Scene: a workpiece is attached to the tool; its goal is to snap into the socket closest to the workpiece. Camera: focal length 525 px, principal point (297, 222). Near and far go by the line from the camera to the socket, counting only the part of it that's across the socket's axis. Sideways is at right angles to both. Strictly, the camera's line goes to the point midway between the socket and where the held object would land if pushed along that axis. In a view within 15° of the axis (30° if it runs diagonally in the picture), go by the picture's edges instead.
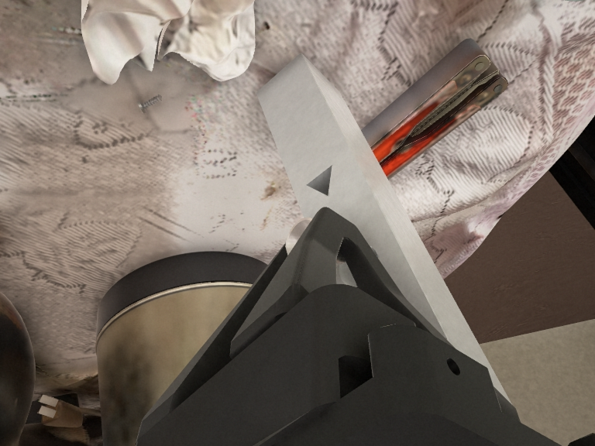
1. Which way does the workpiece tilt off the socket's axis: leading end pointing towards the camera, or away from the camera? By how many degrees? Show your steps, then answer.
If it were straight, the workpiece would be seen about 39° from end-on
It's seen about 47° from end-on
Its rear end leans 47 - 39 = 8° away from the camera, so its leading end points towards the camera
So: towards, 8°
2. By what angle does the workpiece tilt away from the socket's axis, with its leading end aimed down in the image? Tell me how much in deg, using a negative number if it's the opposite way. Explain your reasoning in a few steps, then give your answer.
Leading end at (342, 256)
10 mm back along its center line: (321, 248)
If it were straight, that would be at (325, 246)
The difference has a component of 4.0 px down in the image
At about 3.1 px/mm, that's 4.0 / 3.1 = 1.3 mm
Its rear end leans asin(1.3 / 10) = 7° that way, so its leading end points up in the image
So: -7
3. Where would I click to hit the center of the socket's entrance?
(358, 265)
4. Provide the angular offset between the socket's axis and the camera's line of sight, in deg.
37°
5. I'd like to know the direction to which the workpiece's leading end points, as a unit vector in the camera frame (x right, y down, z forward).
[0.73, 0.30, 0.61]
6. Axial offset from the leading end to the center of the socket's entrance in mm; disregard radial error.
12.0 mm
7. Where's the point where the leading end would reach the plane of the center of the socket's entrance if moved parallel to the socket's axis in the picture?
(361, 267)
